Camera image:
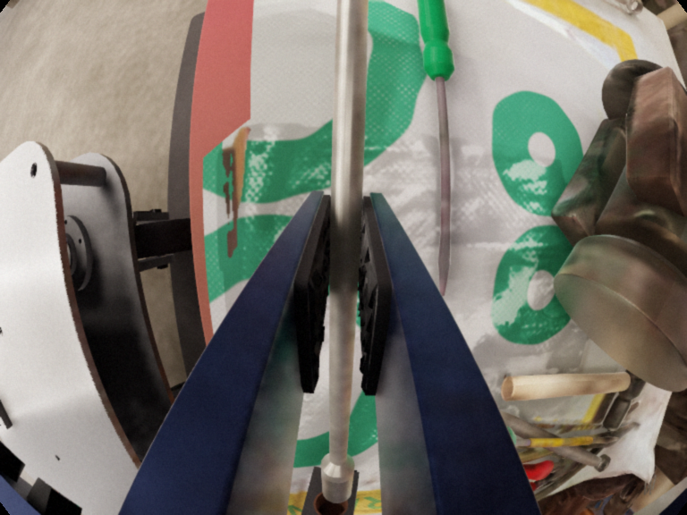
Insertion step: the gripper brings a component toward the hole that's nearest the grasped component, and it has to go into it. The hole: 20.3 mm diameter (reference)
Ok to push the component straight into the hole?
No. Shift the component 4.1 mm to the left and 3.2 mm further from the camera. Then guide it straight in.
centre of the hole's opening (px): (330, 504)
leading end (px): (336, 491)
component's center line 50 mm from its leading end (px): (338, 451)
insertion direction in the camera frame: [-0.01, 0.94, 0.34]
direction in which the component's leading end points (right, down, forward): [-0.03, 0.93, 0.36]
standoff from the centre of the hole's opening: 29.8 mm
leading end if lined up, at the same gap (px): (329, 487)
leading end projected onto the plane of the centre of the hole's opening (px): (337, 507)
